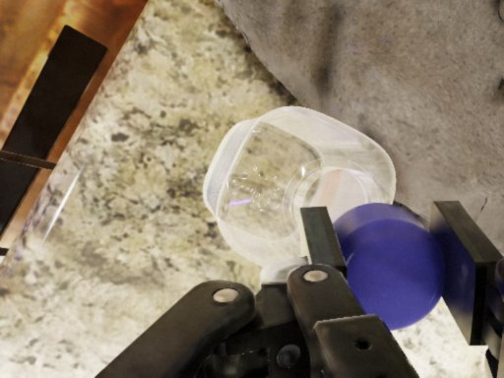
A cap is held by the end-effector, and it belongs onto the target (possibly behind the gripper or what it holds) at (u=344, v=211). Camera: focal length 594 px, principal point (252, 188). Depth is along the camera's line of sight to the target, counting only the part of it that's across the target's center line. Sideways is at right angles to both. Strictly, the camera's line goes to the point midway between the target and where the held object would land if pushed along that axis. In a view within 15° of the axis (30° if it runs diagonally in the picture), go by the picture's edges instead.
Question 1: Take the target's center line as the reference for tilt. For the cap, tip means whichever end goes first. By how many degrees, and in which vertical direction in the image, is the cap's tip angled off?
11° up
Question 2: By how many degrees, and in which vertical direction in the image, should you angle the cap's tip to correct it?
11° down
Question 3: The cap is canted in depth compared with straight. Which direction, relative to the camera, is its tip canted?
Away from the camera
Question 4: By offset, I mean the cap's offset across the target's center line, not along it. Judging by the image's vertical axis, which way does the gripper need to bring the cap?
Up
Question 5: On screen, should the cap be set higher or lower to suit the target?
higher
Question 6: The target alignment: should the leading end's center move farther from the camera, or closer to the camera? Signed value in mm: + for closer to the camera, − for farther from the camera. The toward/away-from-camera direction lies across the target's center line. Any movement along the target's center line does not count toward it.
11.1
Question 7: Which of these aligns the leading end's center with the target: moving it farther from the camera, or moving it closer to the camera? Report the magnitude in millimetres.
closer, 11.1 mm
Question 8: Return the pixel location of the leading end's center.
(374, 255)
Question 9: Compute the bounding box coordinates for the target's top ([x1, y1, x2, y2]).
[302, 169, 385, 253]
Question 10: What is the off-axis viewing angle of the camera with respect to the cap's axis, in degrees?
22°
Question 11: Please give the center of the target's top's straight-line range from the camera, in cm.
17.9 cm
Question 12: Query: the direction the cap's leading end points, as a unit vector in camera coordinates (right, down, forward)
[0.00, -0.22, 0.98]
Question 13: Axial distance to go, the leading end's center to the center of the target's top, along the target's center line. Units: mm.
8.6 mm
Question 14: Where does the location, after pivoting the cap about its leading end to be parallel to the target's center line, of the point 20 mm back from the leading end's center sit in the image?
(400, 269)
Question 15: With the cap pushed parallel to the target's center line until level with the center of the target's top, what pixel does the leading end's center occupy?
(365, 250)
